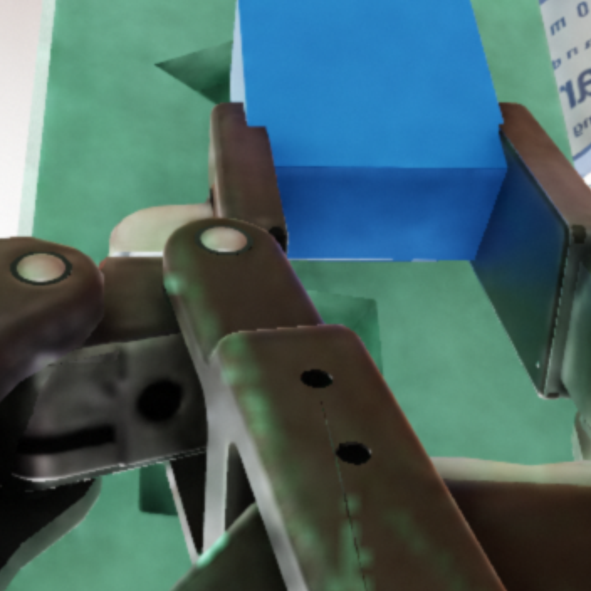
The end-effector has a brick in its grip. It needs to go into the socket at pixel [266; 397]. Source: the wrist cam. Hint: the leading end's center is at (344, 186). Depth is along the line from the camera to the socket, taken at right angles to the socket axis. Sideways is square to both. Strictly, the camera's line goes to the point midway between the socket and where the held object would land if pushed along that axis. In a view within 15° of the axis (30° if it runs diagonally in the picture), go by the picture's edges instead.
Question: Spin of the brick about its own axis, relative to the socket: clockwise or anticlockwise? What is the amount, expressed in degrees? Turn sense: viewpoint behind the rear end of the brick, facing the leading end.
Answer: anticlockwise, 1 degree
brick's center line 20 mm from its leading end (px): (362, 91)
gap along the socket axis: 22.6 mm

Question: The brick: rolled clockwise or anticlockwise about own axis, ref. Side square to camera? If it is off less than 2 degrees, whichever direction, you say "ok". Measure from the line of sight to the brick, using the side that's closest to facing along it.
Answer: anticlockwise
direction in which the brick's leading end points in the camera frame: [0.02, 0.71, 0.71]

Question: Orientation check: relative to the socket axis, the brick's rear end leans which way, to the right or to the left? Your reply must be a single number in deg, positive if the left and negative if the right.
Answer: 14
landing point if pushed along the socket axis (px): (295, 259)
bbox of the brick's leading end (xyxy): [243, 114, 458, 267]
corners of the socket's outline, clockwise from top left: (146, 267), (376, 299), (398, 542), (138, 511)

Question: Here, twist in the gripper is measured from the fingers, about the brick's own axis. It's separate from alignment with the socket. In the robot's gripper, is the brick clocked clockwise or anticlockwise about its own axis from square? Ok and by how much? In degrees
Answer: 0 degrees

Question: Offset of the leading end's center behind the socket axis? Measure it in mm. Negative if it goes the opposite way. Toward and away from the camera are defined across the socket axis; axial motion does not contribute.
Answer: 22.7

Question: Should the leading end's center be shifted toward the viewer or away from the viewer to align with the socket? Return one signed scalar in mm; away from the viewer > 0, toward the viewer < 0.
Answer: -22.7
